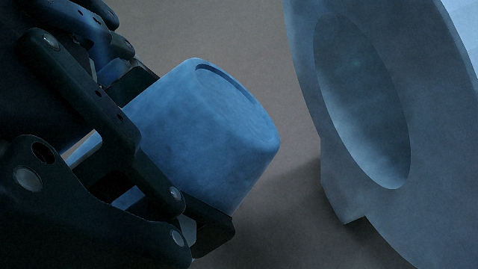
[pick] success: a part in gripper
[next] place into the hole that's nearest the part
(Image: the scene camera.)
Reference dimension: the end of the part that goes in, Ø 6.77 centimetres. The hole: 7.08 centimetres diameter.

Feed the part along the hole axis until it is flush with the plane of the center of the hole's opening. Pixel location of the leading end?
x=325, y=66
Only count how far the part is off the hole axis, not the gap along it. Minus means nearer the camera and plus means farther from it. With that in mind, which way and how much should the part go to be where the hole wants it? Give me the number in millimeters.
-16 mm
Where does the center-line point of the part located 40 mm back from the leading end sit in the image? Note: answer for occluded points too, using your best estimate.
x=177, y=162
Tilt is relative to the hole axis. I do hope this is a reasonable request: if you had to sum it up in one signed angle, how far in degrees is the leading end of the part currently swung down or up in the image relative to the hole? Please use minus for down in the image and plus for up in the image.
+22°
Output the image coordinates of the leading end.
x=236, y=101
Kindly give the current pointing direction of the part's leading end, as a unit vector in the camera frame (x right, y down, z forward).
[0.67, -0.66, -0.35]
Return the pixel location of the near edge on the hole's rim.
x=397, y=93
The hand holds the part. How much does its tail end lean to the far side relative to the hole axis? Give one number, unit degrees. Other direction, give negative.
26
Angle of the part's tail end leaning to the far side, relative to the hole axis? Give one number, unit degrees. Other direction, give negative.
26
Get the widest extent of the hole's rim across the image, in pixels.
189 px
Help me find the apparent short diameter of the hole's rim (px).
71 px
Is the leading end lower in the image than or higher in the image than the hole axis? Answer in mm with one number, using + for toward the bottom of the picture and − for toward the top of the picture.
-18
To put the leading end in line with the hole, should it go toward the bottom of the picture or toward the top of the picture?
Down
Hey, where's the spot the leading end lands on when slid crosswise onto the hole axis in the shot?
x=256, y=141
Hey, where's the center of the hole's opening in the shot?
x=354, y=102
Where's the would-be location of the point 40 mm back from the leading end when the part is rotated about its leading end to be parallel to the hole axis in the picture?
x=145, y=136
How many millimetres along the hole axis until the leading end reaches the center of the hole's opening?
40 mm
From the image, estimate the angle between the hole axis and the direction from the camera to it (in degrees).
69°
